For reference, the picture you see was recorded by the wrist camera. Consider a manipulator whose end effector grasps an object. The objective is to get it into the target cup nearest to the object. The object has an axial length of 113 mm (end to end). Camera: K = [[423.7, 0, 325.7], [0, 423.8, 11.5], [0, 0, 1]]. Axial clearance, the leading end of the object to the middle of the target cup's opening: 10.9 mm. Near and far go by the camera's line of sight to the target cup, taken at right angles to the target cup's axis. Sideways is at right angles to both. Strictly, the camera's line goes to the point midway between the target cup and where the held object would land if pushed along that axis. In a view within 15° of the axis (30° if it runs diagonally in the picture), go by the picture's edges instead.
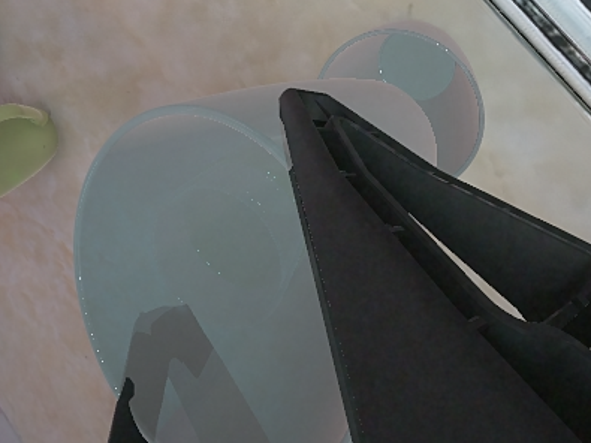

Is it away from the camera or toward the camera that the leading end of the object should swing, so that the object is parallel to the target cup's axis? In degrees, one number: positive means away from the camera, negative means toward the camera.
-2.0
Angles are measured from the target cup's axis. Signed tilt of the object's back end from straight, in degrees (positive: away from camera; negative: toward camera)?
-2.0°
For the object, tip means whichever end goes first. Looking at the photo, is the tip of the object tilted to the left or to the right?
To the right.
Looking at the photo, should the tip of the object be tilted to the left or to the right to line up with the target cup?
To the left.
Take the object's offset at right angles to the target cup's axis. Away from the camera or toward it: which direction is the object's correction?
Toward the camera.
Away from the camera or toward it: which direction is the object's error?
Away from the camera.
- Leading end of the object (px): [372, 143]
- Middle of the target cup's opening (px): [393, 114]
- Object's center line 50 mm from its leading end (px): [323, 184]
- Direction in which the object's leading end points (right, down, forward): [0.43, 0.00, 0.90]
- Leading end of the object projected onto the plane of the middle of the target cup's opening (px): [376, 134]
